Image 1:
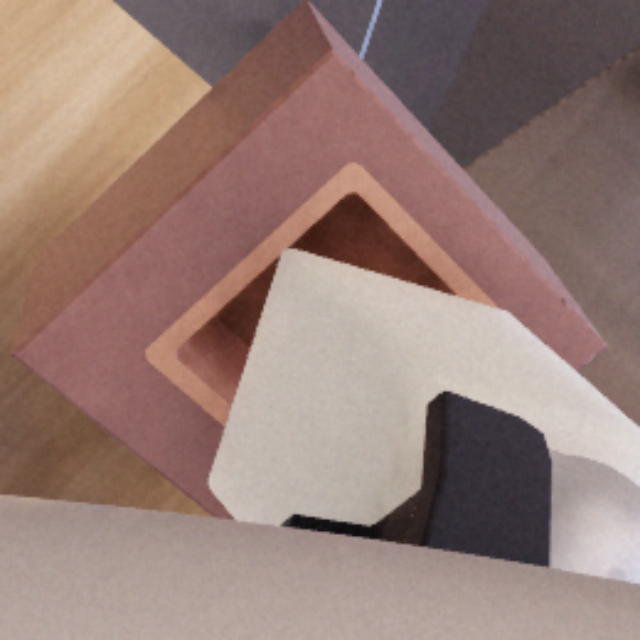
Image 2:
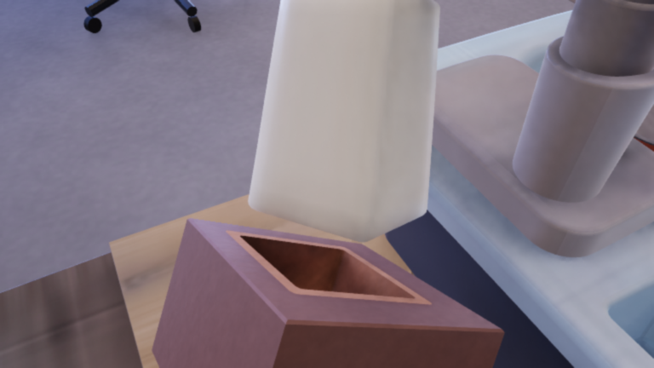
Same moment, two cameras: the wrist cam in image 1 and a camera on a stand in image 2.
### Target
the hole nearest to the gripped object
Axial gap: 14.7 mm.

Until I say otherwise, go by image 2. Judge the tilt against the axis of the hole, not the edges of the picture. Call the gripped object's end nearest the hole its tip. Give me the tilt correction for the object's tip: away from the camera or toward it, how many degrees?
Toward the camera, 7°
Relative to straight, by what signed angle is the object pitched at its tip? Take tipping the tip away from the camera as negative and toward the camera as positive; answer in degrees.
-7°
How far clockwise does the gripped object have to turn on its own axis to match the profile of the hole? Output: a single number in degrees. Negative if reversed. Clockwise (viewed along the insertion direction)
27
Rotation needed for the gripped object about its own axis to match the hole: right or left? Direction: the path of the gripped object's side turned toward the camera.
Left
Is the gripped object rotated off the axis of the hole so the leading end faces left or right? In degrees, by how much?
Right, 10°
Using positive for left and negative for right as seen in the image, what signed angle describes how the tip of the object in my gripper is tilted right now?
-10°
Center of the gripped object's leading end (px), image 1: x=359, y=395
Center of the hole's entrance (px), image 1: x=345, y=352
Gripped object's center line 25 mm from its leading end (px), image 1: x=414, y=451
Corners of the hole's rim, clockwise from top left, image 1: x=171, y=354, x=352, y=187, x=511, y=350, x=340, y=500
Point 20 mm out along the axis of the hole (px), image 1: x=362, y=410
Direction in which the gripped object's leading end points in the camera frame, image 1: [-0.35, -0.28, 0.89]
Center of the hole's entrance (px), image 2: x=324, y=265
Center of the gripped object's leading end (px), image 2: x=339, y=213
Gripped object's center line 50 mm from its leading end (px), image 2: x=362, y=19
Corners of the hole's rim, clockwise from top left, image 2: x=238, y=234, x=343, y=249, x=417, y=298, x=298, y=289
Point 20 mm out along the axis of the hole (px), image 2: x=346, y=195
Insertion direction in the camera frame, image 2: [-0.28, 0.95, 0.11]
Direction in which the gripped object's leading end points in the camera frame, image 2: [-0.10, 0.97, 0.22]
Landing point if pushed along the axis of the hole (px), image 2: x=324, y=265
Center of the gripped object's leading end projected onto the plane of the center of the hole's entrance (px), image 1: x=347, y=353
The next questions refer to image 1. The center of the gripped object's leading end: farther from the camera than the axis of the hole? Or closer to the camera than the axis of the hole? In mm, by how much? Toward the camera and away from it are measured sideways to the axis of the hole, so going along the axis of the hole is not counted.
0 mm
